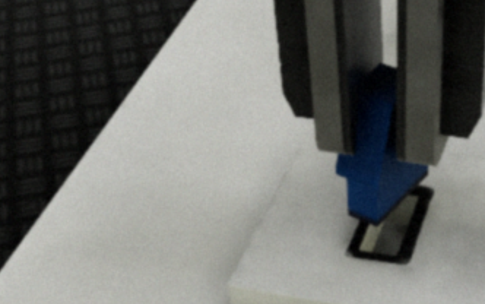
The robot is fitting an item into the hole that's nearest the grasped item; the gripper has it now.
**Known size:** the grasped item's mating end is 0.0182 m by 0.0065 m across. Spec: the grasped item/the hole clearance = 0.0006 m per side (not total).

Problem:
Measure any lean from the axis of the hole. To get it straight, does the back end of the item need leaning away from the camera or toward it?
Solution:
Away from the camera
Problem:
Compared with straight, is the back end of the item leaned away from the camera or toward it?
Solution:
Toward the camera
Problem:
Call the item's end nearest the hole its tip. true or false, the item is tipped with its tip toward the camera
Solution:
false
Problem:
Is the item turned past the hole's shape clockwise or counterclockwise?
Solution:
clockwise
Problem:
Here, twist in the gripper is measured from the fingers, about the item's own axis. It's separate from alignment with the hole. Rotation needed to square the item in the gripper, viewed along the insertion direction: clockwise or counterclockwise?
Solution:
Counterclockwise
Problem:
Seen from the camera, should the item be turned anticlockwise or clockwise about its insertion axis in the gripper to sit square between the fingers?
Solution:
Anticlockwise
